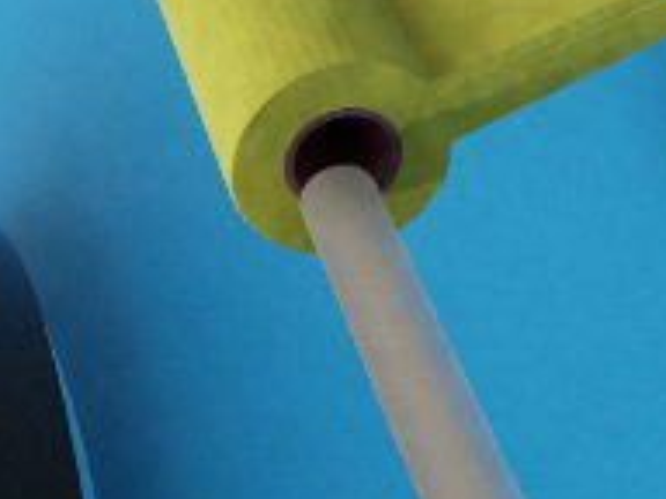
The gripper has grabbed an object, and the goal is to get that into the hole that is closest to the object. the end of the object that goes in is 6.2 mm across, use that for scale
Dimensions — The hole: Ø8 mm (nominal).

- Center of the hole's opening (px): (343, 160)
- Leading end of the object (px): (336, 194)
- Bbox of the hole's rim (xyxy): [292, 115, 393, 203]
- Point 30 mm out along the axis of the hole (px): (466, 421)
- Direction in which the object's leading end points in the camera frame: [-0.27, -0.47, 0.84]
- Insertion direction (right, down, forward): [-0.28, -0.46, 0.84]
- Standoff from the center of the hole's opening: 1.4 mm
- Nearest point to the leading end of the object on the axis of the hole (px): (348, 170)
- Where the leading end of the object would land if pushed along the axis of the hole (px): (332, 184)
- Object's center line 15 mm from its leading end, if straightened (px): (392, 317)
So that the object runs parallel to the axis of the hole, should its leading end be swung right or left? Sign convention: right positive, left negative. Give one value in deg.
0
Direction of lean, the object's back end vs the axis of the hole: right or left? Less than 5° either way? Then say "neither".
neither
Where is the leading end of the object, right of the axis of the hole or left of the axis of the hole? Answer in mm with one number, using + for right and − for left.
-1.6
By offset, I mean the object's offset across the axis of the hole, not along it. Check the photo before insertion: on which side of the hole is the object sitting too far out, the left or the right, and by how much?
The left, 1.6 mm
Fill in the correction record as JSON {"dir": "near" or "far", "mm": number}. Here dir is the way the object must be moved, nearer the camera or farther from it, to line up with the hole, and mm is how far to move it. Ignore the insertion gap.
{"dir": "near", "mm": 1.6}
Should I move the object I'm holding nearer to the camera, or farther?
I should move it nearer.
